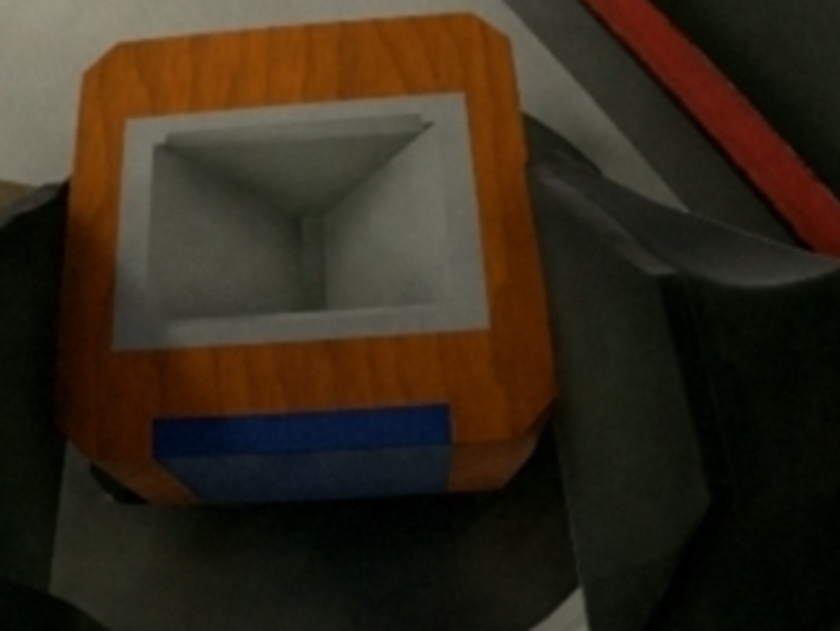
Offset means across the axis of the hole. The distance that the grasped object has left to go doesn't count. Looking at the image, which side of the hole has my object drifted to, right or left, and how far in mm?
Right, 5 mm
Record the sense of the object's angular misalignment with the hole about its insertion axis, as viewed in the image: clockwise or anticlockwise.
anticlockwise
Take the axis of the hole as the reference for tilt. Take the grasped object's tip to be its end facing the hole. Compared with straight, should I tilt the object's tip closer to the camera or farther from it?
Closer to the camera.
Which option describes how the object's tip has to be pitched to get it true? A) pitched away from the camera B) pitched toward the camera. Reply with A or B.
B
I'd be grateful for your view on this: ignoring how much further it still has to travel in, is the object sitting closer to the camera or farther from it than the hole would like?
closer
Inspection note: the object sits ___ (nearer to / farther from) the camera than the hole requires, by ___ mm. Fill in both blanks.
Nearer to, 4 mm
